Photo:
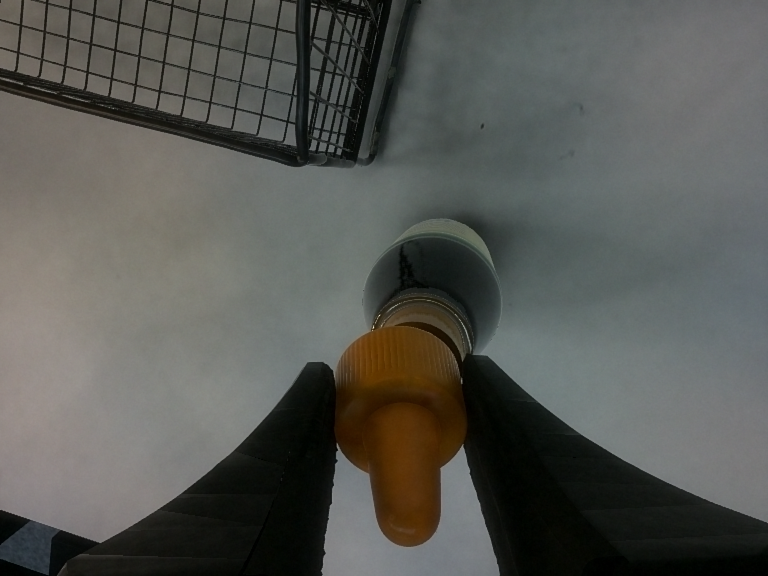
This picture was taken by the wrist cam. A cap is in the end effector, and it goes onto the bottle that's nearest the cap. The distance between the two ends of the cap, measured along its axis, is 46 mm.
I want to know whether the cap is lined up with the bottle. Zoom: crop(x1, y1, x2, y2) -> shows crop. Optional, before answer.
crop(230, 170, 630, 570)
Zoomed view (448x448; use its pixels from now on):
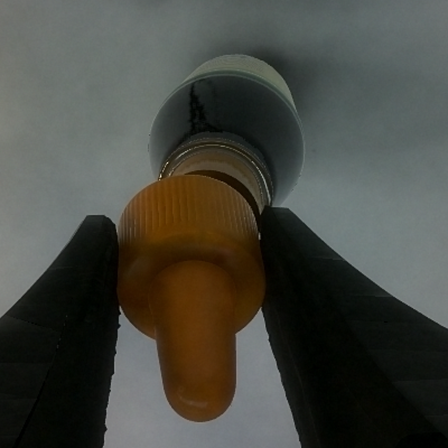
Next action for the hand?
Swing the cap's rear end 13.1 degrees left and 10.2 degrees to the near side, pivoting on its leading end. Move the cap 4 mm right. Then push it straight on.
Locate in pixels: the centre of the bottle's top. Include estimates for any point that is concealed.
(207, 220)
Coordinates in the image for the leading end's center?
(186, 233)
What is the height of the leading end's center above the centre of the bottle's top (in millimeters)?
8
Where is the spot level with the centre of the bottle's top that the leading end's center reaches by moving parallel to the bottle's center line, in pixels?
(190, 220)
